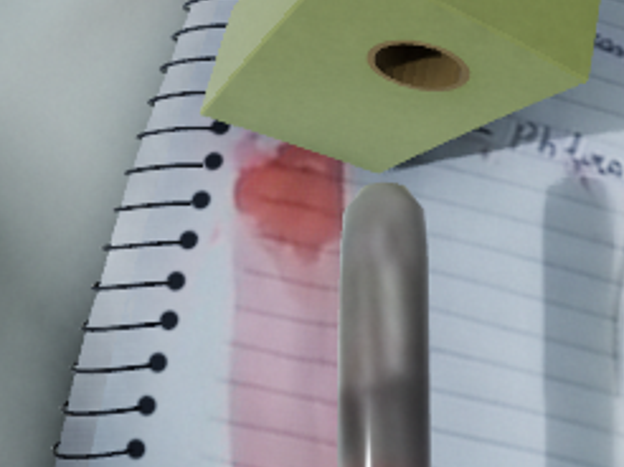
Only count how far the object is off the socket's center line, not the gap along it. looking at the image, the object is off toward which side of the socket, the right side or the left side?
the left side
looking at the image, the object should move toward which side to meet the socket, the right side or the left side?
the right side
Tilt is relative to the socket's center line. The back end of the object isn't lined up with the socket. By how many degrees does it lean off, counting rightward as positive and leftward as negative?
+11°
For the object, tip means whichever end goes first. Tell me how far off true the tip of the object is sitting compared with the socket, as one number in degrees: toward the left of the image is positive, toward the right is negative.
11°
